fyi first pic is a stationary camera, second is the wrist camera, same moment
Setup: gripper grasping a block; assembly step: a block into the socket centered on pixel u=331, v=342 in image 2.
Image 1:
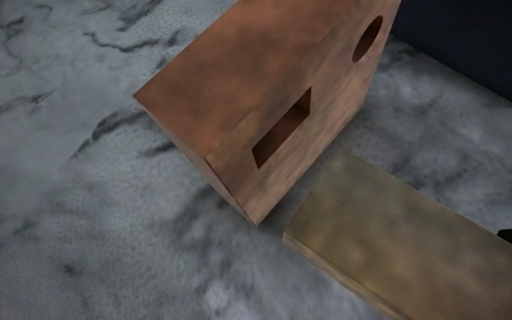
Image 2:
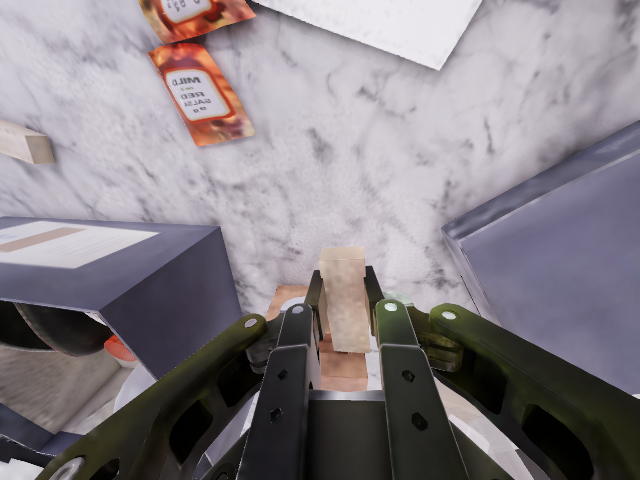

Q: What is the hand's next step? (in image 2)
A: Tilt the block's back end 7° right, pivoting on its leading end. Twist it 5° counterclockwise, as seen from its back end. Shift the block 16.0 mm left and 14.1 mm farther from the camera. Then guide it straight in.
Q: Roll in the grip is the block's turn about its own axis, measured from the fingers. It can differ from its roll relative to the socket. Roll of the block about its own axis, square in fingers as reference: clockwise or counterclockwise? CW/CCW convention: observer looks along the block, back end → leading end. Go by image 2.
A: Clockwise
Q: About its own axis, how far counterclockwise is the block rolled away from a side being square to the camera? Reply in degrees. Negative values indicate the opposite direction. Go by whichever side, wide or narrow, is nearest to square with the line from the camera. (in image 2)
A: -7
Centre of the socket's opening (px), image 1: [283, 129]
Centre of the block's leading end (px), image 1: [310, 195]
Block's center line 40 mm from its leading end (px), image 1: [469, 297]
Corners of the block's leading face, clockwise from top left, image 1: [341, 145], [330, 169], [281, 242], [283, 230]
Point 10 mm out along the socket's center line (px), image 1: [307, 147]
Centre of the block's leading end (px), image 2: [352, 342]
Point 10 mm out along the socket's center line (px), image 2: [331, 335]
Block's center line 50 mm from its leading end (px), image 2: [345, 288]
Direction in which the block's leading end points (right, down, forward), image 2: [0.15, 0.90, 0.41]
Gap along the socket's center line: 22.7 mm
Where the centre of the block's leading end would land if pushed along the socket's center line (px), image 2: [350, 361]
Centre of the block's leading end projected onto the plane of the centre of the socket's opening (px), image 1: [245, 144]
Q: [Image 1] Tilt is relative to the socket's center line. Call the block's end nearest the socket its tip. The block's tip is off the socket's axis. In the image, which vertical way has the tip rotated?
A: Down
